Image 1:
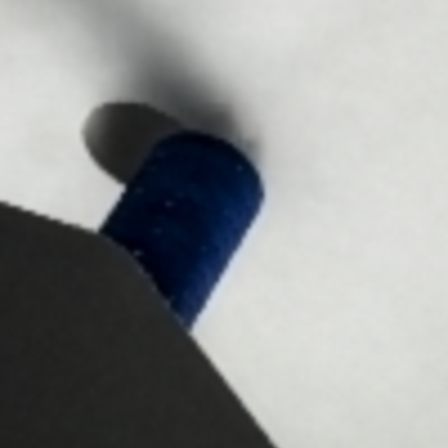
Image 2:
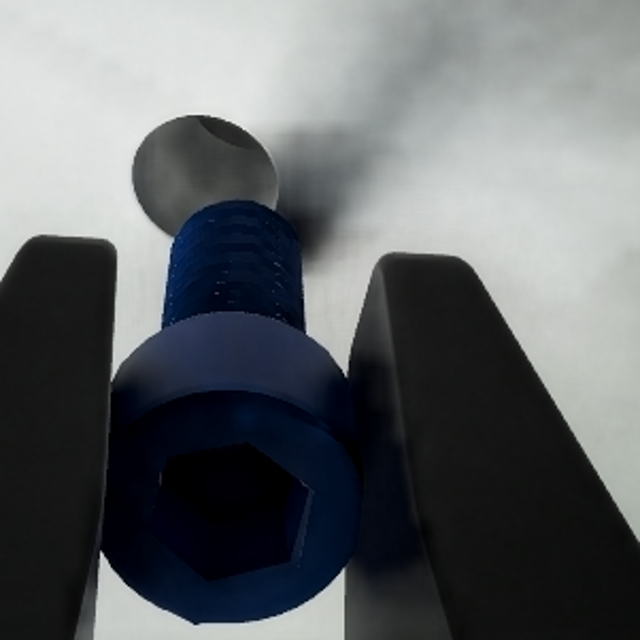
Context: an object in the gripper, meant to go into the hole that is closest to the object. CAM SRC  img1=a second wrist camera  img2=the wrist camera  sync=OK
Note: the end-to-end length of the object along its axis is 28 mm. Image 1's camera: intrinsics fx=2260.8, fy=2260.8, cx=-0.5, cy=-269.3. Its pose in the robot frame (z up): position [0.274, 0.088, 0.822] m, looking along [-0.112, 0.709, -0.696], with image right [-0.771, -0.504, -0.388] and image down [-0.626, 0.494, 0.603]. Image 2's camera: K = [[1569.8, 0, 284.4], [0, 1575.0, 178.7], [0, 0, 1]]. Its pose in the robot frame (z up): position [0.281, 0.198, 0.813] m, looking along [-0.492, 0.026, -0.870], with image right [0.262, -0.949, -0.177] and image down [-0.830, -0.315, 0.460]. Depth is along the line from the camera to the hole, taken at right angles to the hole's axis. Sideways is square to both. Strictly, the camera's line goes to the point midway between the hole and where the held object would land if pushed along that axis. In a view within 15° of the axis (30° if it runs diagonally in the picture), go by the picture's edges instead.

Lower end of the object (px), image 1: [205, 179]
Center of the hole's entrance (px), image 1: [144, 151]
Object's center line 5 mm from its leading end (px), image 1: [178, 223]
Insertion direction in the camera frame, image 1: [0.39, -0.60, 0.70]
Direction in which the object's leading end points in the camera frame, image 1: [0.43, -0.41, 0.81]
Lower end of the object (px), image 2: [236, 256]
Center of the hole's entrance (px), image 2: [204, 183]
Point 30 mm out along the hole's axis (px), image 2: [56, 494]
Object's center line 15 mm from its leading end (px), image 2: [232, 372]
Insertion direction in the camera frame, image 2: [0.18, -0.46, 0.87]
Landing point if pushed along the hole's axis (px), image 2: [240, 246]
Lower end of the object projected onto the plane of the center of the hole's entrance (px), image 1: [211, 165]
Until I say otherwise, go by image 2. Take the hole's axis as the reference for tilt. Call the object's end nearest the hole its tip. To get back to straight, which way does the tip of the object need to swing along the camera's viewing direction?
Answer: Toward the camera
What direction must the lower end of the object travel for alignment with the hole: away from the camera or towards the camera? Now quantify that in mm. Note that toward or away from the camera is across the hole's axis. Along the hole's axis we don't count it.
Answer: 3.2 mm towards
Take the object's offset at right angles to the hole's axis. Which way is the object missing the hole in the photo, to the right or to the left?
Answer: It's missing it to the right.
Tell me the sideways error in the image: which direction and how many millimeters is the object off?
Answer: Right, 3.6 mm
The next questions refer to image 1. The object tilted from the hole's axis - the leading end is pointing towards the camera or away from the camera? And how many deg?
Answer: 12° away
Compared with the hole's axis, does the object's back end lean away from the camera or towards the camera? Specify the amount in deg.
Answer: 12° towards
